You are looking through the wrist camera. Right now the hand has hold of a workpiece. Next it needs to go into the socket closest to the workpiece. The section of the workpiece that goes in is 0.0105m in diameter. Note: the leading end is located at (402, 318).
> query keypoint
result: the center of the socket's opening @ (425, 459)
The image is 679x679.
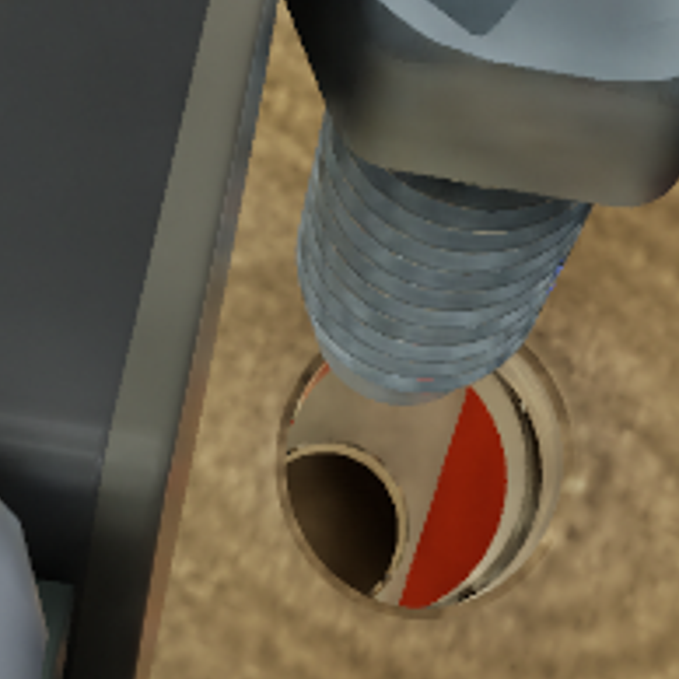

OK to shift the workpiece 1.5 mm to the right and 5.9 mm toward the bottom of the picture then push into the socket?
No. Swing the workpiece's tail end 2° to the left and 10° toward the bottom of the picture, pivoting on its leading end. Then make that move, and slide it straight in.
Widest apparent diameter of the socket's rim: 293 px
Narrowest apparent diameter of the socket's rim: 277 px
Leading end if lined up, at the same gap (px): (432, 451)
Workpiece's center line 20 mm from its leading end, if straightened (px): (432, 258)
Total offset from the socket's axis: 6.1 mm
